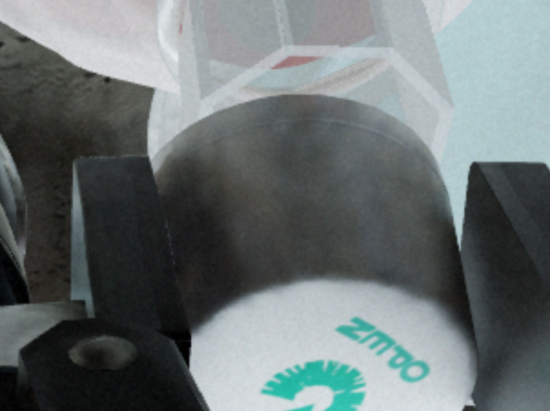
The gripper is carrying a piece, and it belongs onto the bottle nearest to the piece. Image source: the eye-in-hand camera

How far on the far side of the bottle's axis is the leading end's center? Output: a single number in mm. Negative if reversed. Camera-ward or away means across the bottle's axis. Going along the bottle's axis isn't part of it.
3.6
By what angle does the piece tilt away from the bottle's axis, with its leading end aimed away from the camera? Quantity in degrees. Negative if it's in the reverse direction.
0
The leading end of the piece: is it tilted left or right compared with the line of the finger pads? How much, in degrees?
0°
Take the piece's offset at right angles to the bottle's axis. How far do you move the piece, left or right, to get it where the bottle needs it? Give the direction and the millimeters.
4.7 mm right
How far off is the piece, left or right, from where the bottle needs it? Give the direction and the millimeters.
4.7 mm left
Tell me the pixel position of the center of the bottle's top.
(319, 145)
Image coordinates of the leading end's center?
(285, 214)
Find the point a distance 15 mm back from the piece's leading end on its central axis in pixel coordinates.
(302, 321)
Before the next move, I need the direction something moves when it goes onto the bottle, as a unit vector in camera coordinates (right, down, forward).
[0.00, -0.64, 0.77]
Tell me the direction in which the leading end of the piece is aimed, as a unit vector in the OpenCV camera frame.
[0.00, -0.64, 0.77]
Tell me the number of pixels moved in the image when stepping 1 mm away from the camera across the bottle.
7.1
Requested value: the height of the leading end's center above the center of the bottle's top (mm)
5.6
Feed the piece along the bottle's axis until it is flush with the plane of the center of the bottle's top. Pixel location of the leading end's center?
(279, 177)
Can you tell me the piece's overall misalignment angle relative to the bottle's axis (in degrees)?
0
